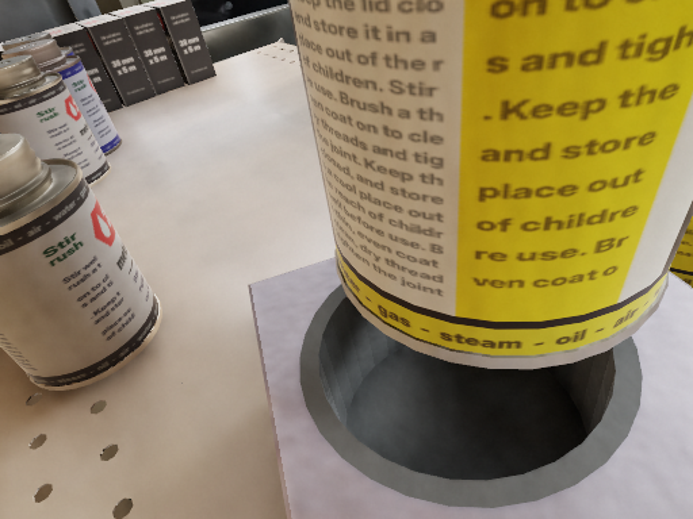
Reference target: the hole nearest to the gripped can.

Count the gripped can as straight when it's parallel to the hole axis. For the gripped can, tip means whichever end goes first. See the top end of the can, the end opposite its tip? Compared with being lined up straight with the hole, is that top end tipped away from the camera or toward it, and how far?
Toward the camera, 1.6 degrees.
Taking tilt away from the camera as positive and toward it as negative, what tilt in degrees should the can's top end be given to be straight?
+1.6°
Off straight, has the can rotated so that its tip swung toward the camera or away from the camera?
Away from the camera
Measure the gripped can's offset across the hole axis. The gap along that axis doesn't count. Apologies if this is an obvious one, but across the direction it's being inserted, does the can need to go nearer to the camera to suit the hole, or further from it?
nearer
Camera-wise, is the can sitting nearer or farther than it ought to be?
farther
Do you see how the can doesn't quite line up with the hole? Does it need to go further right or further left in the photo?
It needs to go further left.
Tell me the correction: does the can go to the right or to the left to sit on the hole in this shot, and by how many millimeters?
To the left, 7 millimeters
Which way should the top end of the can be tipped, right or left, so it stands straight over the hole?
It should be tipped left.
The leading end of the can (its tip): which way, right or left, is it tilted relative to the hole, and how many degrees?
Left, 2.7°
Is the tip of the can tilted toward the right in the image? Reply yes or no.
no
